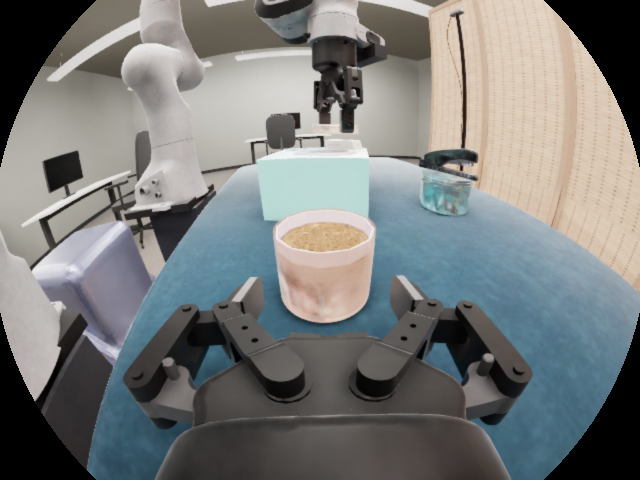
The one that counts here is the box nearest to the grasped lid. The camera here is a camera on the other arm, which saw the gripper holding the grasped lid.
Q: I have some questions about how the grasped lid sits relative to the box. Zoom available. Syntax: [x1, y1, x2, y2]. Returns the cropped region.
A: [200, 20, 460, 280]
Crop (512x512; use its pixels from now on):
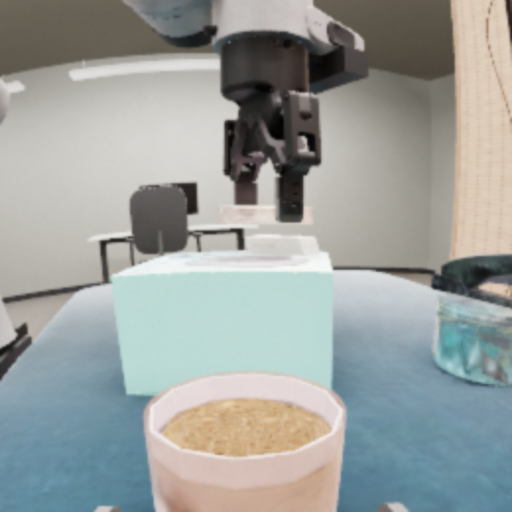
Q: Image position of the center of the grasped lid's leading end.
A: (265, 222)
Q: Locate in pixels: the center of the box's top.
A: (235, 257)
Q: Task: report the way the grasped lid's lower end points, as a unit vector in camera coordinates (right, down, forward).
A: [0.01, 0.88, 0.47]
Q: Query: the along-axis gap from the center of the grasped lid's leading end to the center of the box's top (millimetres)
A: 30
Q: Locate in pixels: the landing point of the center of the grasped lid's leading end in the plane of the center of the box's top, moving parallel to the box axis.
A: (266, 255)
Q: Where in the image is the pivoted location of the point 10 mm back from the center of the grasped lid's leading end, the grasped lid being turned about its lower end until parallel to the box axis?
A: (265, 211)
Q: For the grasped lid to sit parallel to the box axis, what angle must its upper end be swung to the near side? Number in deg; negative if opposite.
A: 0.1
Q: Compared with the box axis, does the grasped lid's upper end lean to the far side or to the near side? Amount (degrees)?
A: 0.1° to the far side
